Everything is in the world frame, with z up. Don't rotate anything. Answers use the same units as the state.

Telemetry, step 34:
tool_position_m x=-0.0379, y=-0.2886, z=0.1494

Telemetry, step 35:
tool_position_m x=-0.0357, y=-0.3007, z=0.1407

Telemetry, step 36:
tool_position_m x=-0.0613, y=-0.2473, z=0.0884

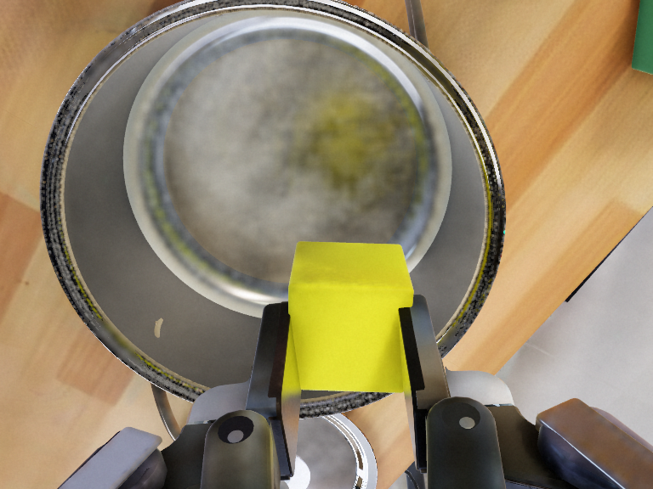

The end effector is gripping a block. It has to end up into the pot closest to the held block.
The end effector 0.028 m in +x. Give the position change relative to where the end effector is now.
x=0.0280, y=0.0000, z=0.0000
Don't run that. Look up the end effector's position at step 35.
x=-0.0357, y=-0.3007, z=0.1407
